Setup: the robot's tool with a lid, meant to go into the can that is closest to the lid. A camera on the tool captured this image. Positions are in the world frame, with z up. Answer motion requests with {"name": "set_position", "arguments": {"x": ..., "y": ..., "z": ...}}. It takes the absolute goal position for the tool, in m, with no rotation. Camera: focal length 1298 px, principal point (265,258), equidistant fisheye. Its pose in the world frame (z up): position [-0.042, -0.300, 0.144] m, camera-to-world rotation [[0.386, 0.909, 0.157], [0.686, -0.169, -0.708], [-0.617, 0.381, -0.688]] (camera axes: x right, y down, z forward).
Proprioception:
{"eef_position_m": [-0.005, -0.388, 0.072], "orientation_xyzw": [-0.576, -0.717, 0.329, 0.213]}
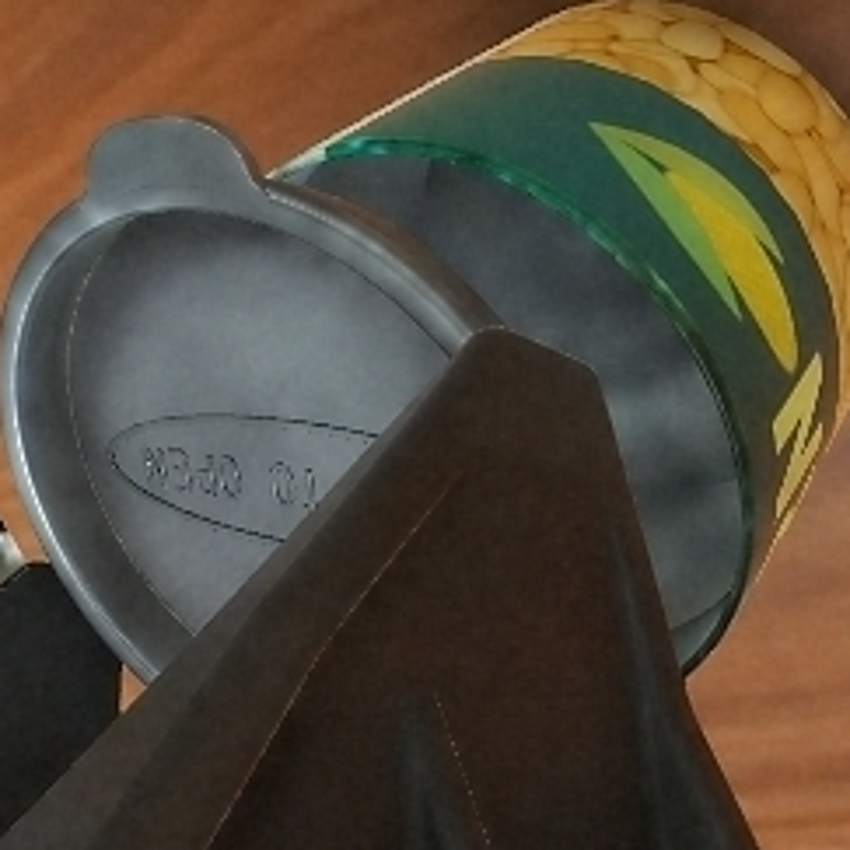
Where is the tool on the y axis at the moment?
-0.388
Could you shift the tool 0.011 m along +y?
{"name": "set_position", "arguments": {"x": -0.005, "y": -0.377, "z": 0.072}}
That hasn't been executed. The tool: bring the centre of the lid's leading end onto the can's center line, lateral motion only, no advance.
{"name": "set_position", "arguments": {"x": -0.001, "y": -0.380, "z": 0.072}}
